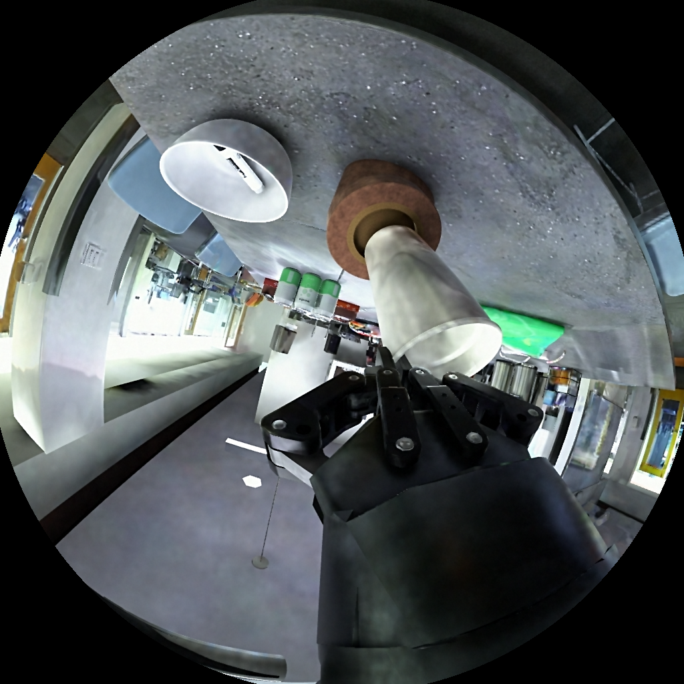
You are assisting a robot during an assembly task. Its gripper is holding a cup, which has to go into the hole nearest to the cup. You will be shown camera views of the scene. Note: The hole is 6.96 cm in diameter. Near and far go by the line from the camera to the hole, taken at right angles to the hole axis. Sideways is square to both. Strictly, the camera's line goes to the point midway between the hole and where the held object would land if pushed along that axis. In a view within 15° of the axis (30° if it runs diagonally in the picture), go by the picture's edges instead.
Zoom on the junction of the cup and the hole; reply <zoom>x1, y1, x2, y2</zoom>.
<zoom>250, 120, 520, 390</zoom>
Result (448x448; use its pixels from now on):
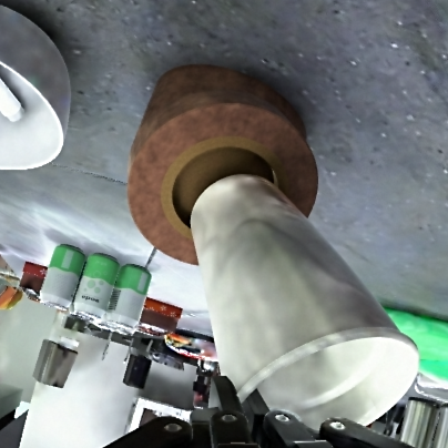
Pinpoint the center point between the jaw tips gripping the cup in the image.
(229, 397)
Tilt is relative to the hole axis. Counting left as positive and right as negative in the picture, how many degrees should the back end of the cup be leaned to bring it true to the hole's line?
5°
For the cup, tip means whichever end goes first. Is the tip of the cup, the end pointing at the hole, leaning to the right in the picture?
No
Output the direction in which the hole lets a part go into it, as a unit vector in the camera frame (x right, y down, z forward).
[-0.04, -0.82, 0.58]
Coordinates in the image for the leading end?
(238, 216)
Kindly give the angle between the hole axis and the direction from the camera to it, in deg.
32°
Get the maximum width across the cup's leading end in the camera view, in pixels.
96 px
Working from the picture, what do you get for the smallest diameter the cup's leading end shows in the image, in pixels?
78 px
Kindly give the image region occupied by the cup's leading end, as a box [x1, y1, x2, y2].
[190, 173, 283, 254]
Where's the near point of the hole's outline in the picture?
(208, 150)
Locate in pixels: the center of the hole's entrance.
(226, 195)
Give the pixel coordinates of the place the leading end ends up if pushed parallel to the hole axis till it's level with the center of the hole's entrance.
(237, 213)
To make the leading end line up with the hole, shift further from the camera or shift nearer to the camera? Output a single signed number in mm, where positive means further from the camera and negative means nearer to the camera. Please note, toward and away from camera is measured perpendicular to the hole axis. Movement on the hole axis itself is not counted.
-17
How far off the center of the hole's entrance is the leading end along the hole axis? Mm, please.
3 mm
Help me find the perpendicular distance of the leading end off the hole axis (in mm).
17 mm
